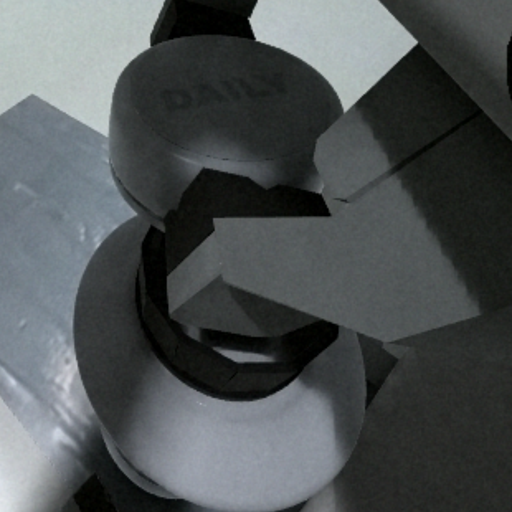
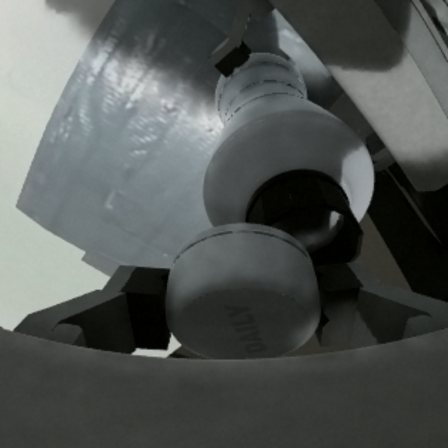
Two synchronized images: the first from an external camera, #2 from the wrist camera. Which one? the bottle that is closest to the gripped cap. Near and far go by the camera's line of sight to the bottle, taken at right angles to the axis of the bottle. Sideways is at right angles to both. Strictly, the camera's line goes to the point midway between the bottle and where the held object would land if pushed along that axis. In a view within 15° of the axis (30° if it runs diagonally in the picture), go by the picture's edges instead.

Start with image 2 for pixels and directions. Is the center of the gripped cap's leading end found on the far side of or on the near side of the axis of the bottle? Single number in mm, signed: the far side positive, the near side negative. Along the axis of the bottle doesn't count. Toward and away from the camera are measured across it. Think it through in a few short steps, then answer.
Image 2: leading end at x=241, y=277, bottle at x=308, y=251
Image 1: leading end at x=205, y=158, bottle at x=236, y=264
Let g be the gap along the axis, d the offset away from image 2's camera, and s the offset to the right in image 2
s ≈ -20.2 mm
In image 2 it looks 2.1 mm out along the axis: 0.7 g + 0.71 d + 0.1 s = 2.1
In image 1 it looks 15.7 mm out along the axis: 0.48 g - 0.6 d - 0.64 s = 15.7
Solving: g = 5.8 mm, d = 0.0 mm
Answer: 0.0
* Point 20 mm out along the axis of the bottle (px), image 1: x=267, y=205
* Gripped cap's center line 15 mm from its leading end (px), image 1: x=219, y=104
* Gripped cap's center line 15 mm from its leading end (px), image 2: x=243, y=318
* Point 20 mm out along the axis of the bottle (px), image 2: x=323, y=302
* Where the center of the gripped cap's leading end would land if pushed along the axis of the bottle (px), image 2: x=241, y=263
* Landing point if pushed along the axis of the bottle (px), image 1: x=201, y=175
